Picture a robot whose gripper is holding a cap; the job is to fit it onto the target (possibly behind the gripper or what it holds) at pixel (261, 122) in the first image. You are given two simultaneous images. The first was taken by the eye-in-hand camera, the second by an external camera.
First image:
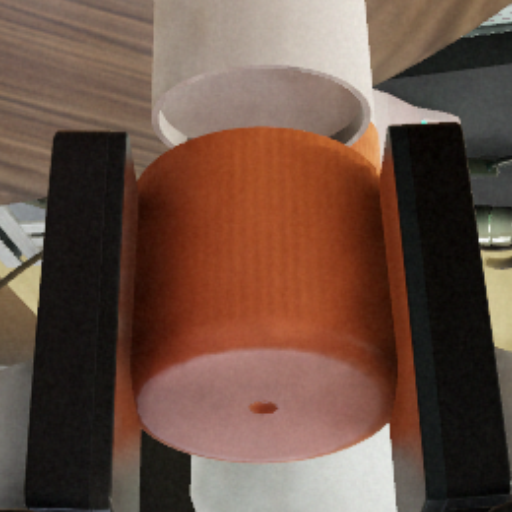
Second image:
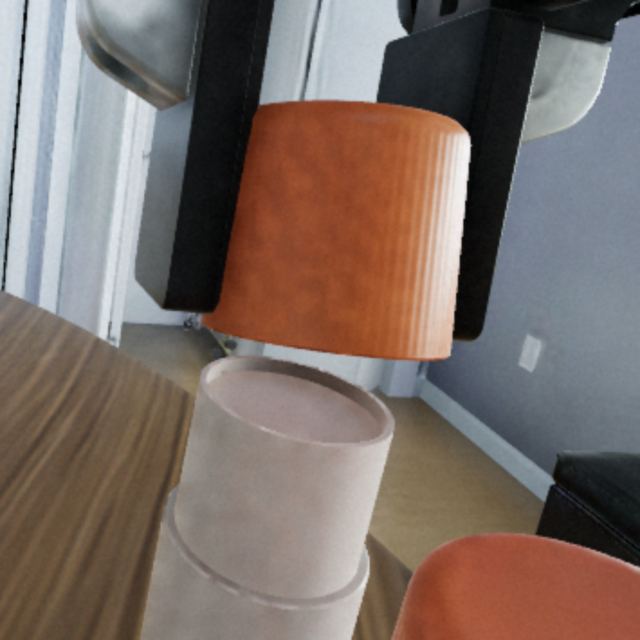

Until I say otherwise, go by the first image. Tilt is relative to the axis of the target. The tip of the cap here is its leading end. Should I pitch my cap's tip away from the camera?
No.
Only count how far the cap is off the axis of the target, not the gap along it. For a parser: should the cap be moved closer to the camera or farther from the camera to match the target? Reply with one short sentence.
It should be moved closer to the camera.
